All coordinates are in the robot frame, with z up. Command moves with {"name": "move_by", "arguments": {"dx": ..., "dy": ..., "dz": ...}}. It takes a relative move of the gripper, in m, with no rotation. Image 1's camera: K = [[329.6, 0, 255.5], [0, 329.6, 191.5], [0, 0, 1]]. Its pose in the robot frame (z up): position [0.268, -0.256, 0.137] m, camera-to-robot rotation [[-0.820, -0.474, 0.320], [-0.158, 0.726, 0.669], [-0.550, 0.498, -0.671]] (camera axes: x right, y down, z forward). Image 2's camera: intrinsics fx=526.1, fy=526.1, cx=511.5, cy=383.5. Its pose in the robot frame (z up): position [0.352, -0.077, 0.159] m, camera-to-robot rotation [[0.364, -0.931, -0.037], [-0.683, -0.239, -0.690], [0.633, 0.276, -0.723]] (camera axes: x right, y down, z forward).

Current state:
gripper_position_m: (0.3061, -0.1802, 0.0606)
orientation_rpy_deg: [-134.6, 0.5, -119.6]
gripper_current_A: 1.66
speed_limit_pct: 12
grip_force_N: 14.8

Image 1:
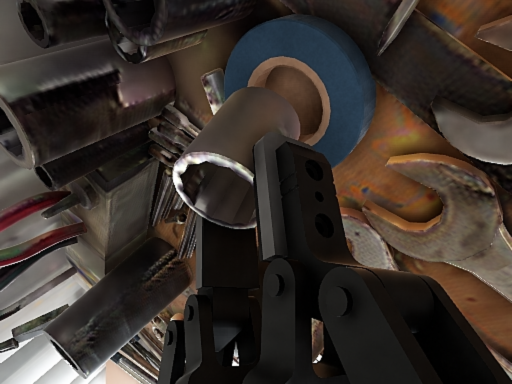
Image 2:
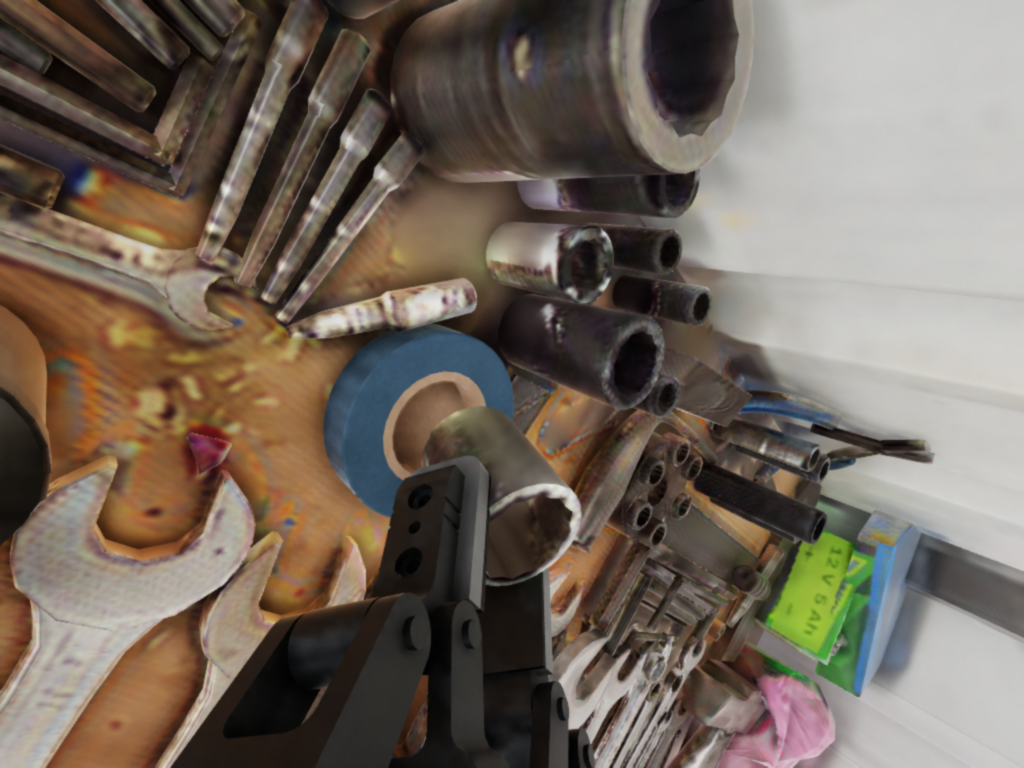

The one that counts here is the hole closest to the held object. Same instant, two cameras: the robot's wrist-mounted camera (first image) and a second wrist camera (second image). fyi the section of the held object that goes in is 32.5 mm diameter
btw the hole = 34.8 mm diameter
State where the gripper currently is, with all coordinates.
(0.3061, -0.1802, 0.0606)

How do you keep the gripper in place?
{"name": "move_by", "arguments": {"dx": 0.0000, "dy": 0.0000, "dz": 0.0000}}

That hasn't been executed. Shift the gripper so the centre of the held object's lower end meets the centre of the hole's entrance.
{"name": "move_by", "arguments": {"dx": -0.0001, "dy": -0.0006, "dz": -0.0195}}
